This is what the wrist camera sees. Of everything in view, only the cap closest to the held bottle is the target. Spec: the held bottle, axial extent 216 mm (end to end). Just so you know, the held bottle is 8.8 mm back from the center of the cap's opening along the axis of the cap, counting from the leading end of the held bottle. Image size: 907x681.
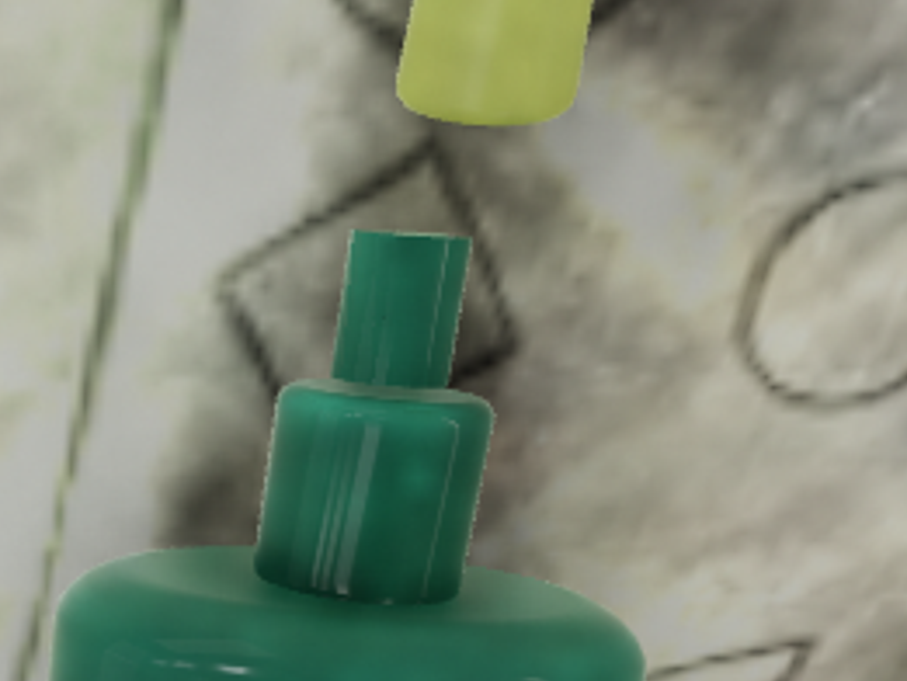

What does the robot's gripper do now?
Swing the held bottle's back end 16° away from the camera, pivoting on its leading end. Shift the held bottle 3 mm right. Then slide it straight in.
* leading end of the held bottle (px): (411, 233)
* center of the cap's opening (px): (482, 104)
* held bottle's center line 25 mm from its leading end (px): (356, 578)
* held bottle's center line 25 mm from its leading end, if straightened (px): (358, 548)
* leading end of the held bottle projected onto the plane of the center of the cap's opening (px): (434, 100)
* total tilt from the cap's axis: 16°
